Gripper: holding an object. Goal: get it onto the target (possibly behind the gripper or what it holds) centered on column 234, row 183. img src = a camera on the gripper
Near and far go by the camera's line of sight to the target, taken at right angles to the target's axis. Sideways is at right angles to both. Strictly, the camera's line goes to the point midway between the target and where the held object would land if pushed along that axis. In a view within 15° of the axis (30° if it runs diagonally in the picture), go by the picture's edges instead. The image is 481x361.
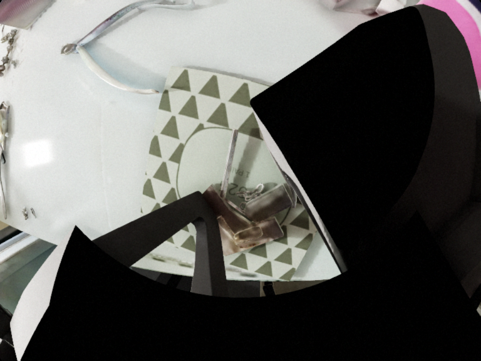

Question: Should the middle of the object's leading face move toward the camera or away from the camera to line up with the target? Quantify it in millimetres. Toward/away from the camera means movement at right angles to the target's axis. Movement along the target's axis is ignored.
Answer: toward, 6.1 mm
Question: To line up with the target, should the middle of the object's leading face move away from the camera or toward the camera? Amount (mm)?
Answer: toward, 6.1 mm
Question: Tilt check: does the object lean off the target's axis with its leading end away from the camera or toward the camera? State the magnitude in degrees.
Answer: 0°
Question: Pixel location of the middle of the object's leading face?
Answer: (244, 201)
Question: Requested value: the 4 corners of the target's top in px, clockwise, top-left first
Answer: (169, 62), (362, 119), (289, 283), (138, 232)
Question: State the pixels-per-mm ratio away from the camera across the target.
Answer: 2.1
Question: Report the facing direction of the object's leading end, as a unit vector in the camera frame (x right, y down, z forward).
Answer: [0.12, -0.26, 0.96]
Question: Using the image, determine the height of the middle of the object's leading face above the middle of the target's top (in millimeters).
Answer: 0.8 mm
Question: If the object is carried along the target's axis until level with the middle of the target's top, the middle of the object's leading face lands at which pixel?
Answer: (244, 201)
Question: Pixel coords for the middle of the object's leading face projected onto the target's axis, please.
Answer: (234, 184)
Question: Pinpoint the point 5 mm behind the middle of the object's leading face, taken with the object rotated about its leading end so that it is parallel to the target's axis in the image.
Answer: (243, 205)
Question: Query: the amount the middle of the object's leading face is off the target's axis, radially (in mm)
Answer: 9.6 mm
